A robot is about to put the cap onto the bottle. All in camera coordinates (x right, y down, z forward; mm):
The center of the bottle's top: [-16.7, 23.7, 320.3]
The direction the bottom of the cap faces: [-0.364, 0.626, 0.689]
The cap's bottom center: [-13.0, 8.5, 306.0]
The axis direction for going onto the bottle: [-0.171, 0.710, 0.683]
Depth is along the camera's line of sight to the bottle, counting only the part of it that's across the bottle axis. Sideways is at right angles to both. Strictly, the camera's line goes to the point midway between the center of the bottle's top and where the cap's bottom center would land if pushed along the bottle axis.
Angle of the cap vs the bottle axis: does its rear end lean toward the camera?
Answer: yes
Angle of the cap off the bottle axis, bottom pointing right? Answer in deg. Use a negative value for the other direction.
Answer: -12
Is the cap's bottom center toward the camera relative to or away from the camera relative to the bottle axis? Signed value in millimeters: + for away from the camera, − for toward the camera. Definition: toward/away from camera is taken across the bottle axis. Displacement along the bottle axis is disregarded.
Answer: 0.2
